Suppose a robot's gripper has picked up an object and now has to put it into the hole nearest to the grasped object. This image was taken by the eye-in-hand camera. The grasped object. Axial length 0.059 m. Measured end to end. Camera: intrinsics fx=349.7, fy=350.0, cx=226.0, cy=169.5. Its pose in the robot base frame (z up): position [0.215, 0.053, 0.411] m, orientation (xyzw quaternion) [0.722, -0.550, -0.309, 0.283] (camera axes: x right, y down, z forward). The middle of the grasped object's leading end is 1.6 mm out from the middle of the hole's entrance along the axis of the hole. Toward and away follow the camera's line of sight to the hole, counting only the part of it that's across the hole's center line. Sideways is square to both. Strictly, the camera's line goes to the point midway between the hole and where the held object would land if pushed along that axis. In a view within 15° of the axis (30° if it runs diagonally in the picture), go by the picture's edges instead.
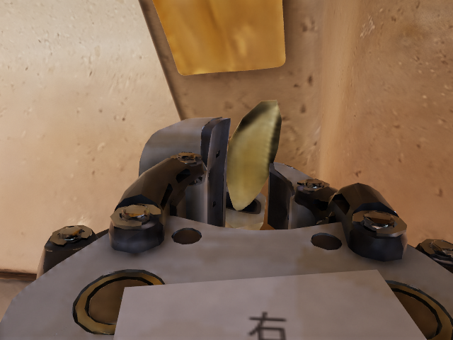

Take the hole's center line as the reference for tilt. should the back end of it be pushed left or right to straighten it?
right
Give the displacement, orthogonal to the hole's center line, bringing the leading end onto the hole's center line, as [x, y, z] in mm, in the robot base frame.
[0.0, -0.5, -5.2]
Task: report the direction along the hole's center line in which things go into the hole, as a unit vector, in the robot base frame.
[-1.00, 0.00, 0.00]
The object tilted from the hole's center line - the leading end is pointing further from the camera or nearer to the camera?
Nearer
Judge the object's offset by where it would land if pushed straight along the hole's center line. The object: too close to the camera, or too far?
Too close
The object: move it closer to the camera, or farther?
Farther
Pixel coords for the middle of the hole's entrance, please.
(239, 202)
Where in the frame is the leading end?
(237, 209)
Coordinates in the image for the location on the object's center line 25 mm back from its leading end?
(248, 170)
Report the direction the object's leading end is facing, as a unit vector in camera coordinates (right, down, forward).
[-0.16, 0.71, 0.69]
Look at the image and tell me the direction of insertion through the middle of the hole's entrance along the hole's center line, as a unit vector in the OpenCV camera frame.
[-0.20, 0.62, 0.76]
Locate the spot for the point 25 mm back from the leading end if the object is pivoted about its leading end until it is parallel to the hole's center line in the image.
(251, 176)
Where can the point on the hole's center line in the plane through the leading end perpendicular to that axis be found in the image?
(239, 200)
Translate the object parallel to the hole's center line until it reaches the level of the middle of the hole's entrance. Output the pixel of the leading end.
(236, 211)
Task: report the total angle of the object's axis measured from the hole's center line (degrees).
7.0
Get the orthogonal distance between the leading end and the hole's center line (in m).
0.005
